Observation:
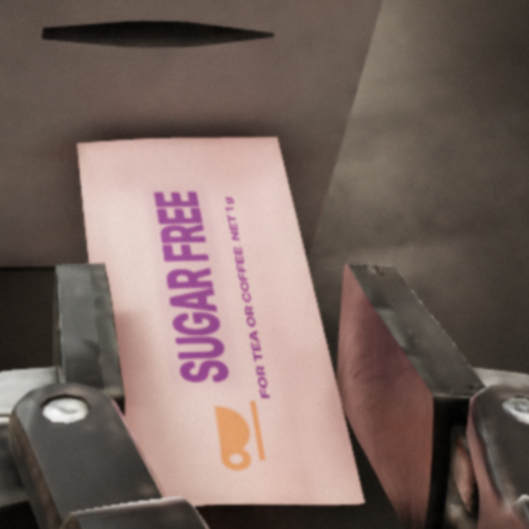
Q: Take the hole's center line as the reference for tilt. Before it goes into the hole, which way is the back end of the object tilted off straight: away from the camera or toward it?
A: The back end is tilted 8.5° away from the camera.
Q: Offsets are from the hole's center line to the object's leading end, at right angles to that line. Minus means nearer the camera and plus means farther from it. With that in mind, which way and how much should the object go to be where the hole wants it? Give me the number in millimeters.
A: -22.3 mm
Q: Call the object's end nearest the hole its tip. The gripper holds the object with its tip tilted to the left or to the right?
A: The tip is tilted to the right.
